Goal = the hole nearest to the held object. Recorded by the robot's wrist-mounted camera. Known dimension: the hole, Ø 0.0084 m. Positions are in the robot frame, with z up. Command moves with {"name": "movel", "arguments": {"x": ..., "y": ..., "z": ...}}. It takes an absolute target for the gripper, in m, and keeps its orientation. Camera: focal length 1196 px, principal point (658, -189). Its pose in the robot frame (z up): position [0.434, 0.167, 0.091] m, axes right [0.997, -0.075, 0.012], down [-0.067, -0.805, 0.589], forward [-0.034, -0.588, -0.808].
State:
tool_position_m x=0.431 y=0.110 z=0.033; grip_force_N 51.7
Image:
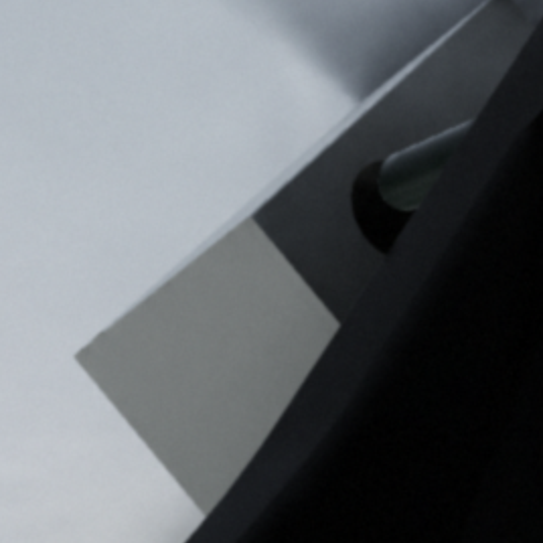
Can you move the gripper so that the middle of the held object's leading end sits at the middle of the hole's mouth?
{"name": "movel", "arguments": {"x": 0.429, "y": 0.104, "z": 0.031}}

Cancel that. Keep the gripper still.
{"name": "movel", "arguments": {"x": 0.431, "y": 0.110, "z": 0.033}}
